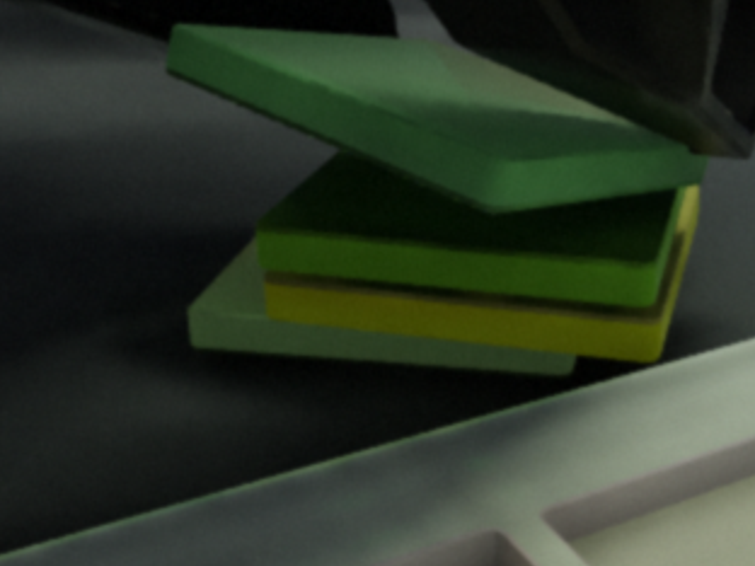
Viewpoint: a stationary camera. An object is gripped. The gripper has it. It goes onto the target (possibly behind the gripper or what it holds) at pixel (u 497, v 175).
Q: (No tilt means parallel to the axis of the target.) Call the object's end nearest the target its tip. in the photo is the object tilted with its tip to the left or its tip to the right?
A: left

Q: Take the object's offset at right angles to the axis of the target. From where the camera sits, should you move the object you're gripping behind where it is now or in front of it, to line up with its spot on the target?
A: Behind

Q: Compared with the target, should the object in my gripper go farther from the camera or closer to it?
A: It should go farther from the camera.

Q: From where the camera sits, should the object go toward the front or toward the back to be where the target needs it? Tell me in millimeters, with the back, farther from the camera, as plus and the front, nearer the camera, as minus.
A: +6 mm

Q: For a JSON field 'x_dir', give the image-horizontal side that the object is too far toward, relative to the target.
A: left

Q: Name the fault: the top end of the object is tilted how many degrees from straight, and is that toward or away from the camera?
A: 5 degrees away from the camera

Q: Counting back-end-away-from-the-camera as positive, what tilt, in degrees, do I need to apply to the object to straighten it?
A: -5 degrees

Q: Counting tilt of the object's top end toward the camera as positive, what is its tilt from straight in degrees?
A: -5°
